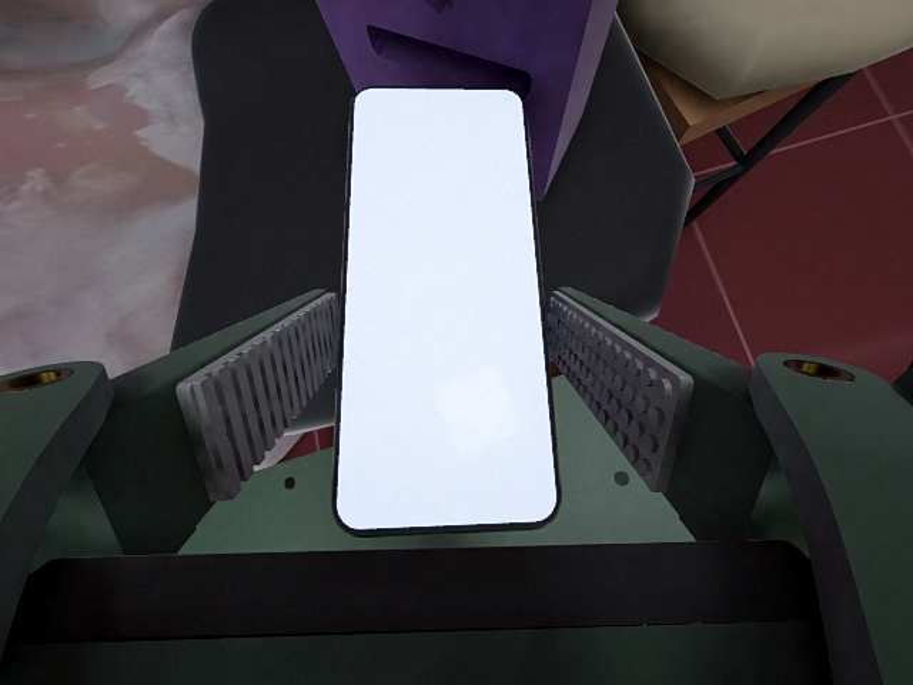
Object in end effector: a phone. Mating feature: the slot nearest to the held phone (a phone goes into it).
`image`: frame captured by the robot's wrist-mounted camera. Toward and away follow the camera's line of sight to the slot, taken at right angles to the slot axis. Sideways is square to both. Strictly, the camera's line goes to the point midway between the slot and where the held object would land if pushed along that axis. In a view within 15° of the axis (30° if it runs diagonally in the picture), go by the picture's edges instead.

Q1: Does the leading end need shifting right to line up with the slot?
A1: no

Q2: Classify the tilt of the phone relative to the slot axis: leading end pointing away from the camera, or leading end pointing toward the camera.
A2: away

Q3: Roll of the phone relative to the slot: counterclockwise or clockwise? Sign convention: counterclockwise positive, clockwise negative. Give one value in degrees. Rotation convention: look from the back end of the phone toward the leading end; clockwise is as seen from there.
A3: -7

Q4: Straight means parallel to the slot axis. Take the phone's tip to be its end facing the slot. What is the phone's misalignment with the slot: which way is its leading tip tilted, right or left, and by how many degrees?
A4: Left, 21 degrees

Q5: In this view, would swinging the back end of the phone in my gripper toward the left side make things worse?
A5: No
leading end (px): (438,93)
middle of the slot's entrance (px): (446,63)
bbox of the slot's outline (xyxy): [363, 23, 532, 103]
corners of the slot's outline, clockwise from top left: (363,23), (532,73), (528,103), (375,55)
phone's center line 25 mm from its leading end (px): (440,145)
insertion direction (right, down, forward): [0.42, -0.90, 0.10]
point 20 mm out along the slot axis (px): (426,103)
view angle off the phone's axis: 41 degrees
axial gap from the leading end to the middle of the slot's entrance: 14.9 mm
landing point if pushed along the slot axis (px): (454,63)
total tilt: 27 degrees
